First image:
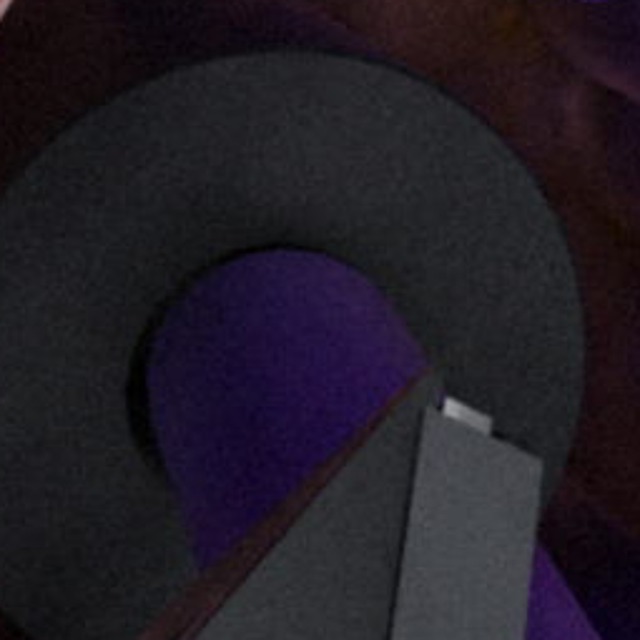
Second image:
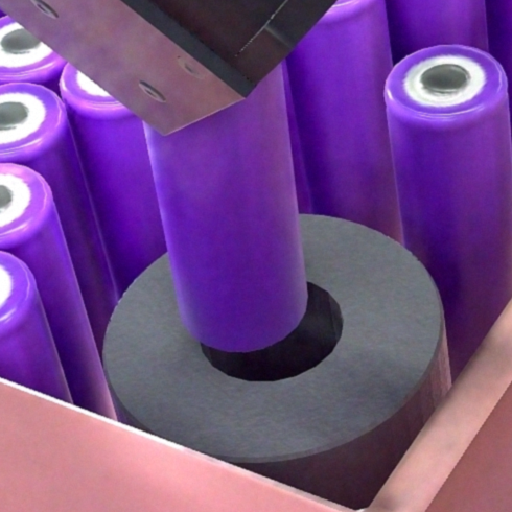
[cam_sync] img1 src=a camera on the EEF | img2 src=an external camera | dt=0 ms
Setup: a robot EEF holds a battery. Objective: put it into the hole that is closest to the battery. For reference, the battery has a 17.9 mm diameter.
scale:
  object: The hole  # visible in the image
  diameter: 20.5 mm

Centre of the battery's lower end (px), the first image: (276, 371)
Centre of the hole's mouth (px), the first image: (269, 384)
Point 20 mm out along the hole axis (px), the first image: (348, 478)
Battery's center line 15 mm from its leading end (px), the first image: (313, 452)
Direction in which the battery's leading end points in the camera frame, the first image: [-0.22, -0.20, 0.96]
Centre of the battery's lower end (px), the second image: (243, 305)
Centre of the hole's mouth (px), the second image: (271, 328)
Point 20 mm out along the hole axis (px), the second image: (250, 225)
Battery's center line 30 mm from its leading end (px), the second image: (220, 156)
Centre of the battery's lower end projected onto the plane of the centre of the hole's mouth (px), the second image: (250, 337)
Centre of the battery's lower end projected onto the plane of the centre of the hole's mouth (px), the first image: (253, 345)

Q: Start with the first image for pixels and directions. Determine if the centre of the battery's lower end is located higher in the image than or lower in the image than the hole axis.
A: Higher

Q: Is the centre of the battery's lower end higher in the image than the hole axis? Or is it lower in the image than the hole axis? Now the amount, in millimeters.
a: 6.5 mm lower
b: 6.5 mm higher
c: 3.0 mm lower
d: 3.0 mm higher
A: d

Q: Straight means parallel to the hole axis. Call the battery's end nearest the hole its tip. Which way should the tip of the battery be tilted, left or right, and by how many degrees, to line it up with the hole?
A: Left, 6 degrees

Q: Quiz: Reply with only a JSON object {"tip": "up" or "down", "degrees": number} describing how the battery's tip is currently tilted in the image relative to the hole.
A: {"tip": "up", "degrees": 2}

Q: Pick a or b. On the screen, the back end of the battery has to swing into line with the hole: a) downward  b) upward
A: b
